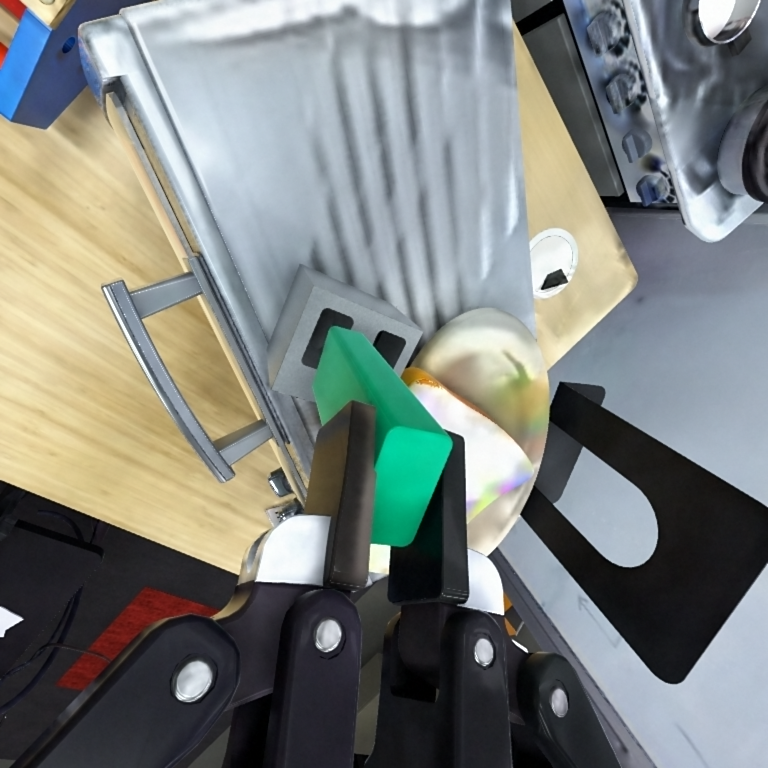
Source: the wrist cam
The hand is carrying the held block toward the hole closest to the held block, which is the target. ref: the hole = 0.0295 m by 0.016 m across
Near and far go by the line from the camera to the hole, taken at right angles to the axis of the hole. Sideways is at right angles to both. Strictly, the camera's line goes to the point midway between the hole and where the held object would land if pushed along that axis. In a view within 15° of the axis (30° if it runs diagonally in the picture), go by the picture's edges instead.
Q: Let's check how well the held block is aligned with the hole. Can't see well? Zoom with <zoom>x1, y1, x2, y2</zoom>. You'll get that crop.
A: <zoom>150, 290, 500, 640</zoom>
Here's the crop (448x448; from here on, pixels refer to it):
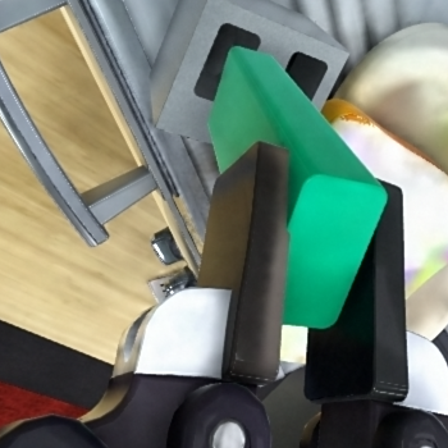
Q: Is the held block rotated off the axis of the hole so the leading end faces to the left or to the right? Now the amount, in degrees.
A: 0°
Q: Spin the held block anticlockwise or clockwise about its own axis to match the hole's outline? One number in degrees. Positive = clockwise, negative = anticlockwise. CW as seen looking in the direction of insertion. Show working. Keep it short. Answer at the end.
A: Across its leading end, its midline runs from (218, 86) to (263, 98)
Matched to the hole, that would run from (218, 84) to (262, 100)
So it's rolled about 6° anticlockwise
=> 6
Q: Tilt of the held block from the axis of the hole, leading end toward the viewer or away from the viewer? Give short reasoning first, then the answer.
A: Leading end at (241, 92)
50 mm back along its center line: (272, 157)
If it were straight, that would be at (280, 171)
The difference has a component of 15.9 px toward the viewer
At about 3.55 px/mm, that's 15.9 / 3.55 = 4.5 mm
Its rear end leans asin(4.5 / 50) = 5° that way, so its leading end points away from the viewer
=> away
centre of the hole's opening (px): (227, 65)
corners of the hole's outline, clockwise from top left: (222, 20), (263, 37), (231, 107), (191, 94)
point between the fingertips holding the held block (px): (305, 182)
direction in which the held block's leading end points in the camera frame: [-0.25, -0.35, 0.90]
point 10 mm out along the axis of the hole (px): (231, 75)
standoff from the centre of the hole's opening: 26.1 mm
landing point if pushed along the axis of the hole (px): (227, 65)
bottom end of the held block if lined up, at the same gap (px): (240, 92)
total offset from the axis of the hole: 0.2 mm
